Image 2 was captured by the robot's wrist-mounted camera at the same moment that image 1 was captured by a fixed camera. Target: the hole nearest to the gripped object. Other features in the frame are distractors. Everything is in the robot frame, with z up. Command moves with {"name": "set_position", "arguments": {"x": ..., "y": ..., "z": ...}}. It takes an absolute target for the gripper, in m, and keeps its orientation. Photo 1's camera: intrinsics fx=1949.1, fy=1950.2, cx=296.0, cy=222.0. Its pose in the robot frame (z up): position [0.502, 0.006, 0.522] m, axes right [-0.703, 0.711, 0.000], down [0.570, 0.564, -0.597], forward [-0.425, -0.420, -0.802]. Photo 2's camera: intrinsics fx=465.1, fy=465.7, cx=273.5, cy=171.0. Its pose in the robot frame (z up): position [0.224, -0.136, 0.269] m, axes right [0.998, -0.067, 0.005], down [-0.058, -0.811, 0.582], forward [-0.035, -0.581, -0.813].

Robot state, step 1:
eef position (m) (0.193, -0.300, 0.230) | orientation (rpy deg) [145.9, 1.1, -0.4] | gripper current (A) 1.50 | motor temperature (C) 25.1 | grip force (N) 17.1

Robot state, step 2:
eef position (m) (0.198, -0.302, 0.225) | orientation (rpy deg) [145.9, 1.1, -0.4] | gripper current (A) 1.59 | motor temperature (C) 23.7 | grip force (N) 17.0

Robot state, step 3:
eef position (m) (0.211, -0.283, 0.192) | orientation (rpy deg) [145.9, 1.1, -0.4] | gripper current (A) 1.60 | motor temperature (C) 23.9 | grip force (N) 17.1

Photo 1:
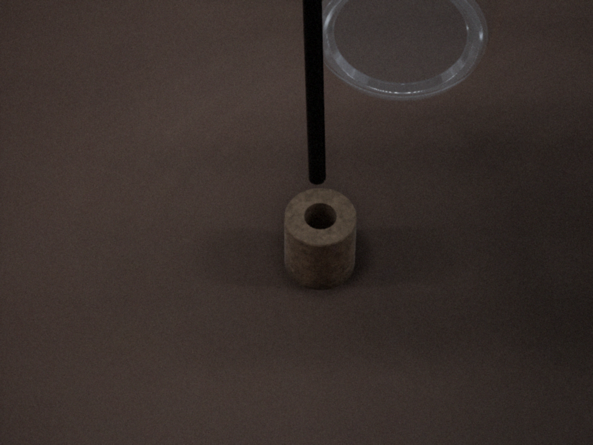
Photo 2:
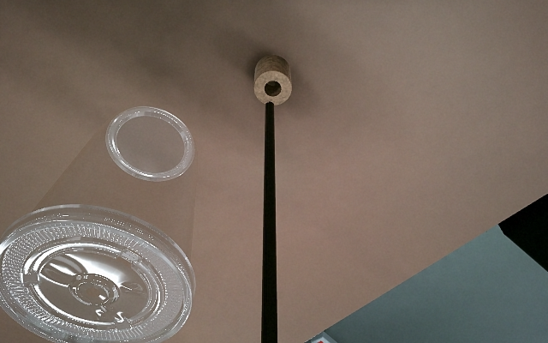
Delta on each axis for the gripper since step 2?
(0.013, 0.019, -0.033)
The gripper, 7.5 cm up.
{"name": "set_position", "arguments": {"x": 0.211, "y": -0.283, "z": 0.267}}
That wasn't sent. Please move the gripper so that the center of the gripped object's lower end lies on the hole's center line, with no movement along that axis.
{"name": "set_position", "arguments": {"x": 0.213, "y": -0.279, "z": 0.192}}
